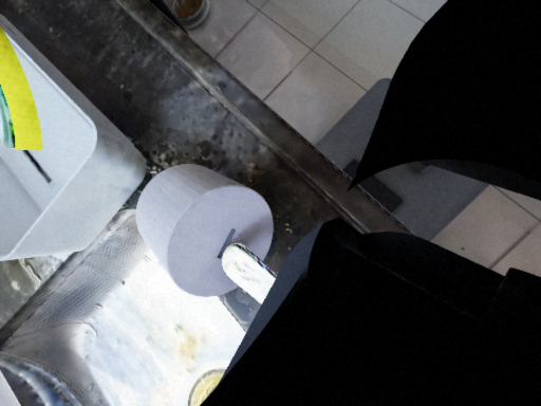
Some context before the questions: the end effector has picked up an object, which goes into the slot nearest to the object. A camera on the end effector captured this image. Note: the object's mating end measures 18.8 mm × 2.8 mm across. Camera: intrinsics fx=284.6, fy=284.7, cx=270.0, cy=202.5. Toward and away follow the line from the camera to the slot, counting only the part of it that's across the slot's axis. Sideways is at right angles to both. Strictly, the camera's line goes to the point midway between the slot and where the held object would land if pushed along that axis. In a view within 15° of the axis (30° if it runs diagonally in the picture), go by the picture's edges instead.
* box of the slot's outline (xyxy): [217, 228, 235, 258]
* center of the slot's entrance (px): (226, 243)
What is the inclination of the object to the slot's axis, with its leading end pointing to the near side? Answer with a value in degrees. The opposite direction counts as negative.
5
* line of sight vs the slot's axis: 39°
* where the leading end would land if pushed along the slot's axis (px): (224, 250)
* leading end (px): (225, 251)
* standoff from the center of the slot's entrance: 1 mm
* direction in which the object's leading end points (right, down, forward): [-0.64, -0.35, 0.68]
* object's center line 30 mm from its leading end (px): (257, 279)
